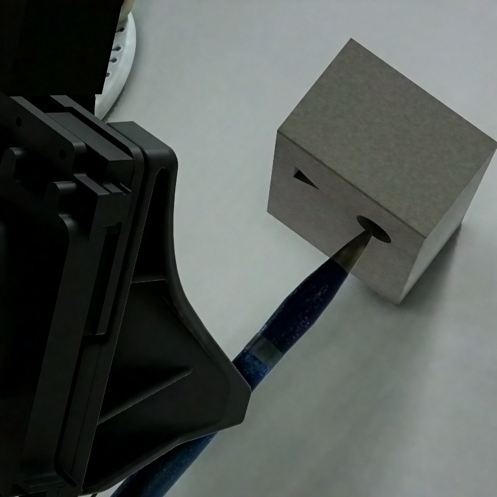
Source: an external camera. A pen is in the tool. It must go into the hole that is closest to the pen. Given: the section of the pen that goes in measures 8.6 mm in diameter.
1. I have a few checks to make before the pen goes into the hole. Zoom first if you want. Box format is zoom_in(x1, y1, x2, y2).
zoom_in(290, 190, 420, 320)
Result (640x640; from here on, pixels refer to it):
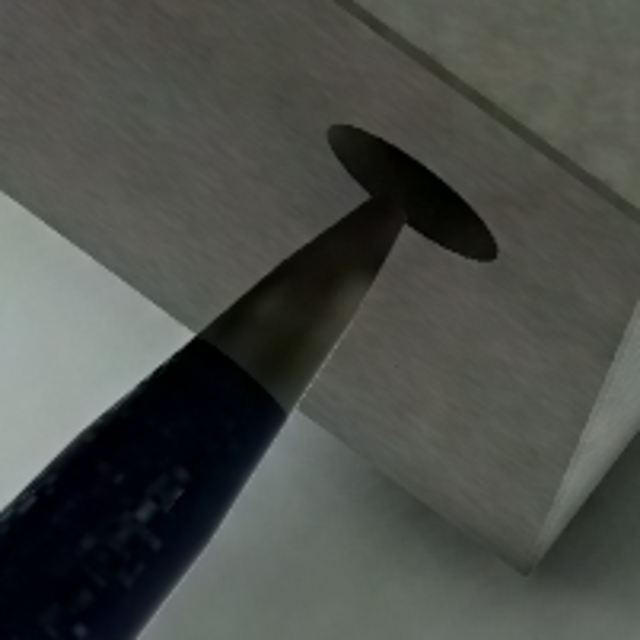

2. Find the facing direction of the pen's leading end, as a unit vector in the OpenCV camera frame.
[0.66, -0.74, 0.12]

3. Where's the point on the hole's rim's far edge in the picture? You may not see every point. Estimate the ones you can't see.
[394, 215]

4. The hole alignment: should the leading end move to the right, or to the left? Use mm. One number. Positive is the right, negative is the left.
0.5

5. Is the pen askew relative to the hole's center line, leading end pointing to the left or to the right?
Right

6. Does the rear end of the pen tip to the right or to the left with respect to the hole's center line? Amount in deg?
Left, 3.6 deg

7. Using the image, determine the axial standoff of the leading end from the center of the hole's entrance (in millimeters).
0.2 mm

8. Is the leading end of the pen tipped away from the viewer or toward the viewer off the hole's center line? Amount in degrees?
Toward, 5.9 deg

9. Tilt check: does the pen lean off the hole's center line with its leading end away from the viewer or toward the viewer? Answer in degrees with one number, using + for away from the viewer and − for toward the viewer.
-5.9

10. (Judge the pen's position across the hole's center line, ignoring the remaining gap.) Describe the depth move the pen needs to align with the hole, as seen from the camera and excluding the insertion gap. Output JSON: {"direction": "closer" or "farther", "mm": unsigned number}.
{"direction": "closer", "mm": 4.0}

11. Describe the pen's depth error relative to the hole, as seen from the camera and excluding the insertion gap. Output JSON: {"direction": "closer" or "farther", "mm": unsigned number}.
{"direction": "farther", "mm": 4.0}

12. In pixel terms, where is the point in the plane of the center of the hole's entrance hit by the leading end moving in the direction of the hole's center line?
[394, 202]

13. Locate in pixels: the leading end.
[393, 204]

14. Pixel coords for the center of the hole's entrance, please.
[412, 193]

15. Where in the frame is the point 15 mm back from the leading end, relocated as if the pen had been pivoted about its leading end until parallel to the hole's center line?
[247, 394]

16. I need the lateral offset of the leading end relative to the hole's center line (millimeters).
4.1 mm

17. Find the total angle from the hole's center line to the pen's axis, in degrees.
6.9 deg
